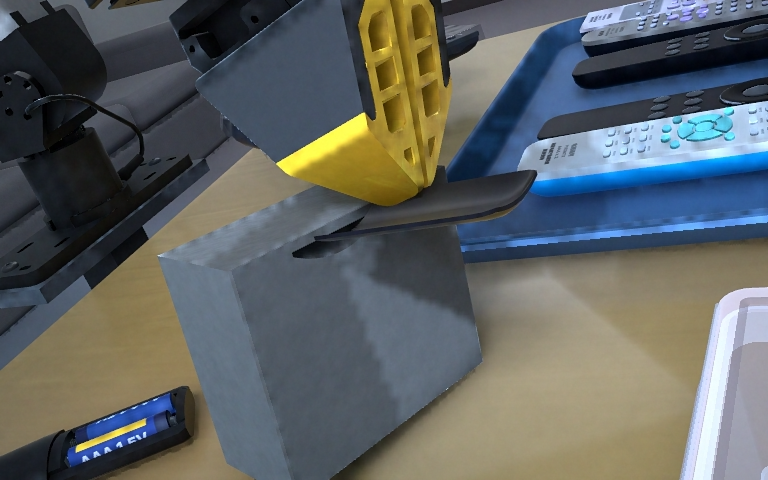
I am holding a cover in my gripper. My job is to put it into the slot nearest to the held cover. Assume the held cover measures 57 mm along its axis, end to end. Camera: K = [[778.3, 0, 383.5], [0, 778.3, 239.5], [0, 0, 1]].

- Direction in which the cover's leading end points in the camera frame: [-0.82, 0.11, 0.56]
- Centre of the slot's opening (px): (340, 240)
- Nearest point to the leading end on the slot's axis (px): (352, 241)
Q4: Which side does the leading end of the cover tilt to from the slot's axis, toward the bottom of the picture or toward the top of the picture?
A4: Down
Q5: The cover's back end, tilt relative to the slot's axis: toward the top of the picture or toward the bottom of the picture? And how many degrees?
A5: Up, 13°
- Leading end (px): (349, 223)
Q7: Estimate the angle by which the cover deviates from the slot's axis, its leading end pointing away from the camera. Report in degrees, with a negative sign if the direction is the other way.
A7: -11
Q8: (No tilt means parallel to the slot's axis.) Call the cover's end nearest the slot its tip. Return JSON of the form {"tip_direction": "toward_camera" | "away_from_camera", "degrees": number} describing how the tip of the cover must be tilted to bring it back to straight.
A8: {"tip_direction": "away_from_camera", "degrees": 11}
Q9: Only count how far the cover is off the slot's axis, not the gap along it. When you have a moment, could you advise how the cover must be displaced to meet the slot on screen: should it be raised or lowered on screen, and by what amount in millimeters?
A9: Lowered, 5.4 mm
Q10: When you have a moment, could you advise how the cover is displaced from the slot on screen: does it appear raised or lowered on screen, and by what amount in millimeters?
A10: Raised, 5.4 mm
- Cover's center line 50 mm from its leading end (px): (496, 201)
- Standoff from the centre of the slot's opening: 0.57 cm
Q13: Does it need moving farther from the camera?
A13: Yes.
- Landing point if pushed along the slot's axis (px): (337, 222)
